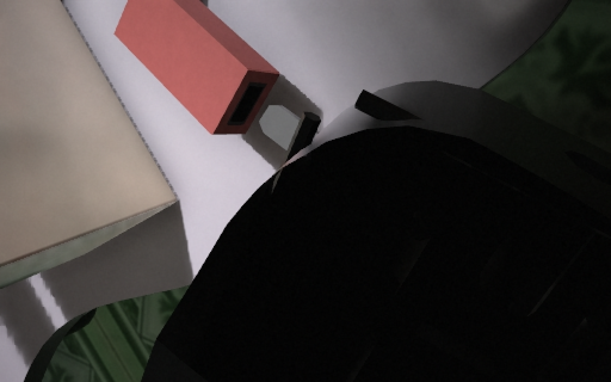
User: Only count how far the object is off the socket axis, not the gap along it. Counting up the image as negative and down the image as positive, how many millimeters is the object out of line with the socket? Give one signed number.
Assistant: -1.6 mm

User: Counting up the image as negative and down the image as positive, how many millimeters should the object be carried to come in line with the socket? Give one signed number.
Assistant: +1.6 mm

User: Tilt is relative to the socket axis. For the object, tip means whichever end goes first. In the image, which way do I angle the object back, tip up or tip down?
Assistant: Tip up

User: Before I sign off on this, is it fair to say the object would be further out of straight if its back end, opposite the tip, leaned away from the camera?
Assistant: Yes

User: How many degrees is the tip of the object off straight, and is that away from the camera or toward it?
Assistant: 4°, toward the camera

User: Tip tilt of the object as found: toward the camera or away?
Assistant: As found, the tip is tilted 4° toward the camera.
